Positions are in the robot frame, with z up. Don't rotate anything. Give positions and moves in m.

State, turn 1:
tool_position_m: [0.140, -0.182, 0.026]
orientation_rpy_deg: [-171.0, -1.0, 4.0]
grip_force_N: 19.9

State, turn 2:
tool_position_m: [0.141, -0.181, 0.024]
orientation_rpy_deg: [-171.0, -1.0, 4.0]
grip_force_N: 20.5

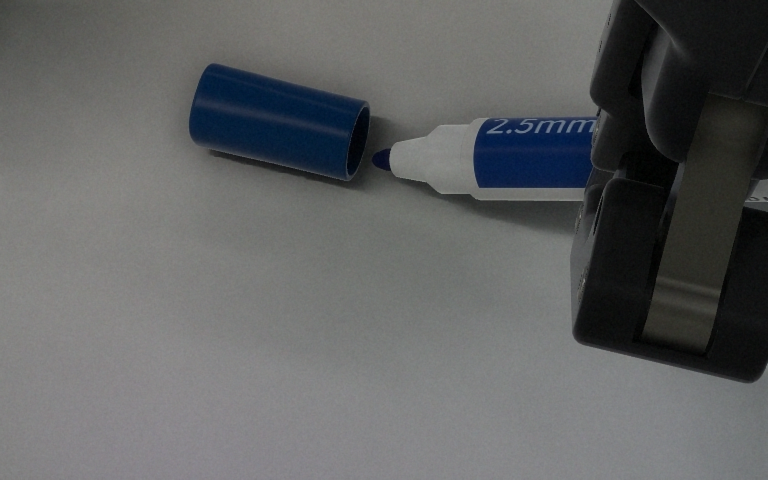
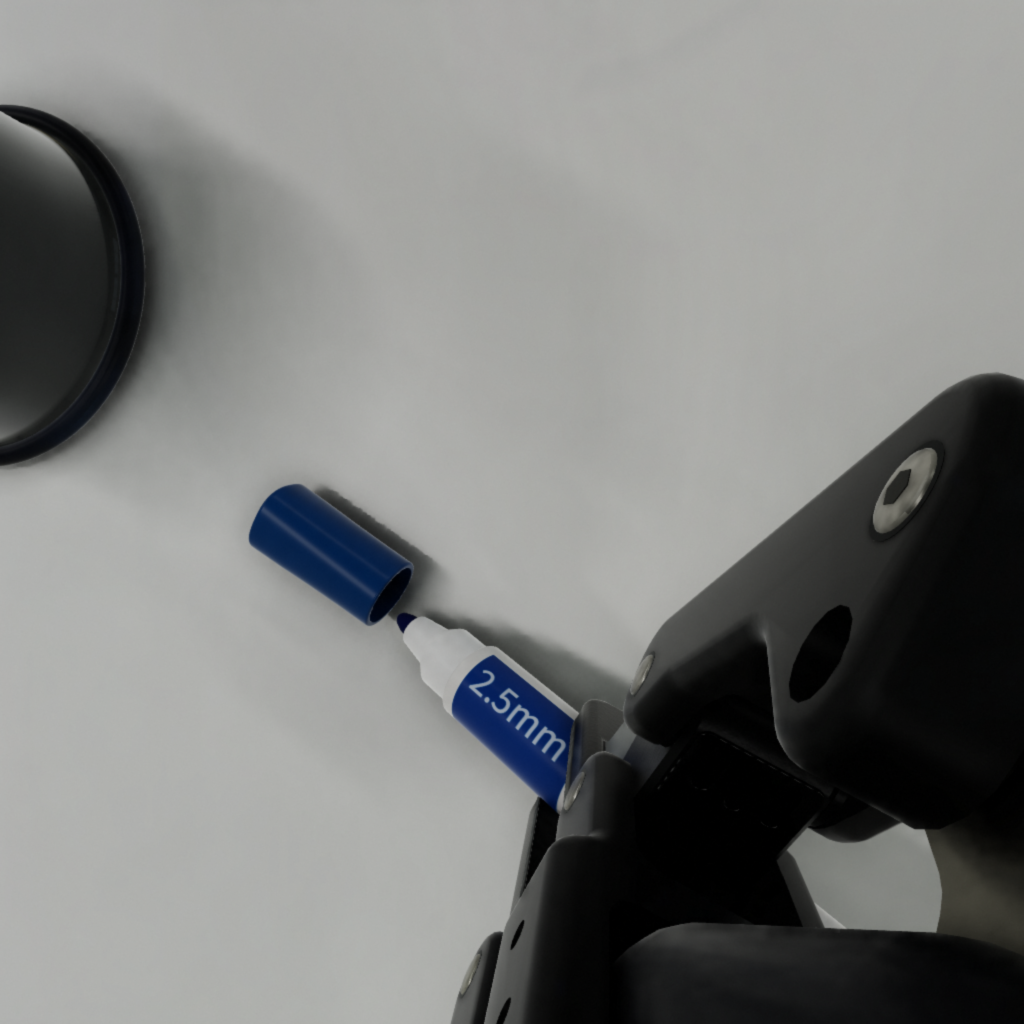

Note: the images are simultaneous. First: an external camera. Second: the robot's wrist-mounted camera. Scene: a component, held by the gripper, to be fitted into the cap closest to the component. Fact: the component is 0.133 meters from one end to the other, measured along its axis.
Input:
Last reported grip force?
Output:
20.5 N
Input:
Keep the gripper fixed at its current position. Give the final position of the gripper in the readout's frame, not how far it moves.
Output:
[0.141, -0.181, 0.024]
